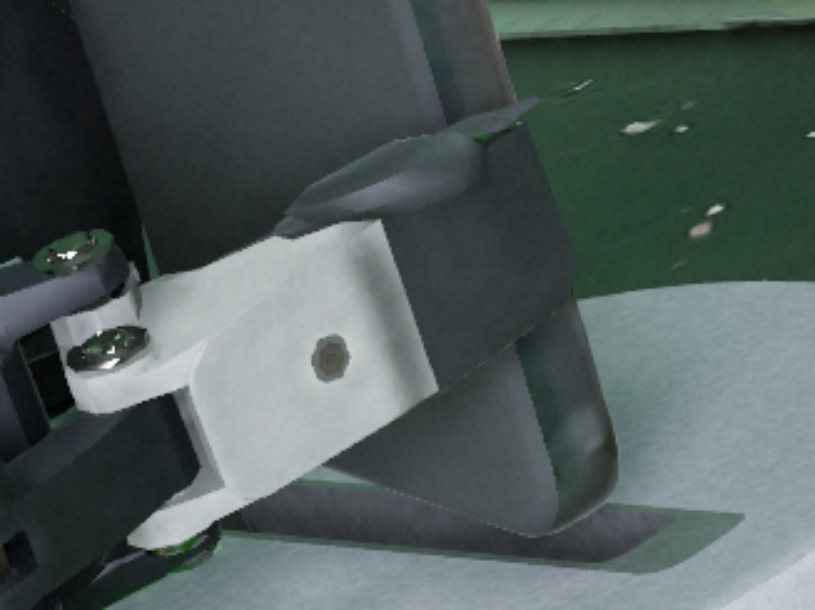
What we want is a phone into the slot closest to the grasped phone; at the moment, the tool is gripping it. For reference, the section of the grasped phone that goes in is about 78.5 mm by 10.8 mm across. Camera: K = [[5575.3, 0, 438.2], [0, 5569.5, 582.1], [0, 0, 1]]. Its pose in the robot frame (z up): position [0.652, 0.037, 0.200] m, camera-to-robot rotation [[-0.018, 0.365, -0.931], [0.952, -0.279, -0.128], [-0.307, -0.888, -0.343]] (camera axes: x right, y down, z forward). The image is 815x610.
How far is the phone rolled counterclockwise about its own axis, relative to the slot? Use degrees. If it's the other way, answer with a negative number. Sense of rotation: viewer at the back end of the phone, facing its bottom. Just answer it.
-9.9
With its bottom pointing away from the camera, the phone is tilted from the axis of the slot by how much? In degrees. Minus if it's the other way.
3.3
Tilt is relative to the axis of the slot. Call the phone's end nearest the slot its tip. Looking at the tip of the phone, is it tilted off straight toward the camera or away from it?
Away
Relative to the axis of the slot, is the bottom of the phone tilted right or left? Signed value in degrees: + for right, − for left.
-1.2
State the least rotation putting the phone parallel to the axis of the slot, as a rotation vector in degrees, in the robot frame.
[2, -3, 0]
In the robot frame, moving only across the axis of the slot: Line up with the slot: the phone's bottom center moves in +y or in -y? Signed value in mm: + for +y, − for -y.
-2.7
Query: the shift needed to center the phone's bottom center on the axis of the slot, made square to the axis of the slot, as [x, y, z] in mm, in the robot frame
[-3.8, -2.7, 0.0]
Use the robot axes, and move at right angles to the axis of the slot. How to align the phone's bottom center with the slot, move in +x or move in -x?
-x
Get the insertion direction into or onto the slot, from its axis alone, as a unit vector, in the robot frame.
[0.00, 0.00, -1.00]
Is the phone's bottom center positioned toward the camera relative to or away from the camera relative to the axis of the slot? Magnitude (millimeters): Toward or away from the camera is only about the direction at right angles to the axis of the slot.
toward, 4.1 mm
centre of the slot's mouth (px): (413, 520)
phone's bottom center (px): (419, 478)
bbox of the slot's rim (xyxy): [164, 479, 683, 564]
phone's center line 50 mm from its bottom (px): (293, 84)
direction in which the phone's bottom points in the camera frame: [0.28, 0.87, 0.40]
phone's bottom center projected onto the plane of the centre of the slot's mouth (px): (435, 525)
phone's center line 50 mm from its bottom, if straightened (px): (281, 80)
